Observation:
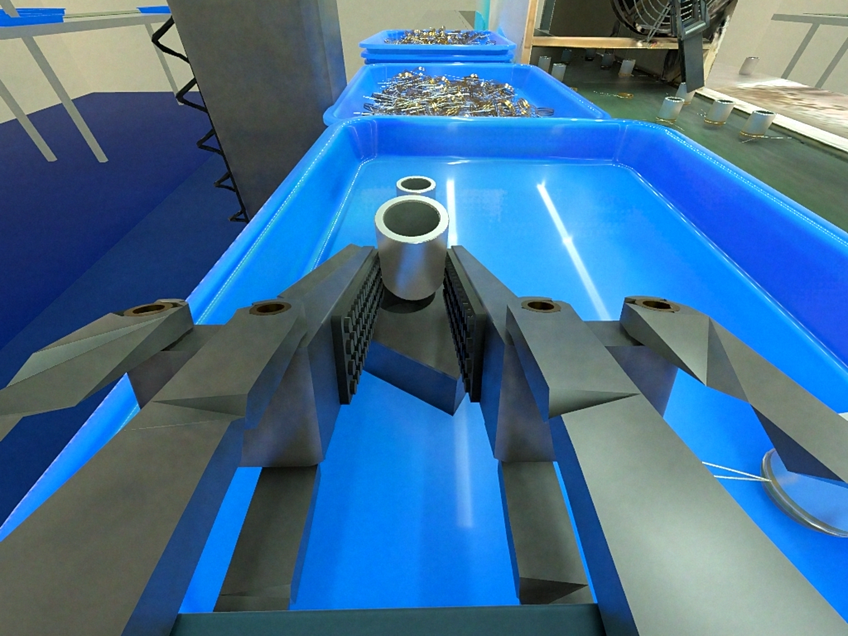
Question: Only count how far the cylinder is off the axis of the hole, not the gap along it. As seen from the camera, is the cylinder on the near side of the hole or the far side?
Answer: near
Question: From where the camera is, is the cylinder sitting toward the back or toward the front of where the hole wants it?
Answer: front
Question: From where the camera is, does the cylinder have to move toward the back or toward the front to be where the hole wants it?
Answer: back
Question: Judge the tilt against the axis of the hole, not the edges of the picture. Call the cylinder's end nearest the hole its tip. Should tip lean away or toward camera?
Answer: toward
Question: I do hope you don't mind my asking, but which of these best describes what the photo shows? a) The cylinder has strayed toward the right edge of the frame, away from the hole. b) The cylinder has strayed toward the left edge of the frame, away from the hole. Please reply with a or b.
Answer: a
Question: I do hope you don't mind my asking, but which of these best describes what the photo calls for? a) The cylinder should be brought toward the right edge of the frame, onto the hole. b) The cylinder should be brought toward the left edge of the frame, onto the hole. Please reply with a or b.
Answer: b
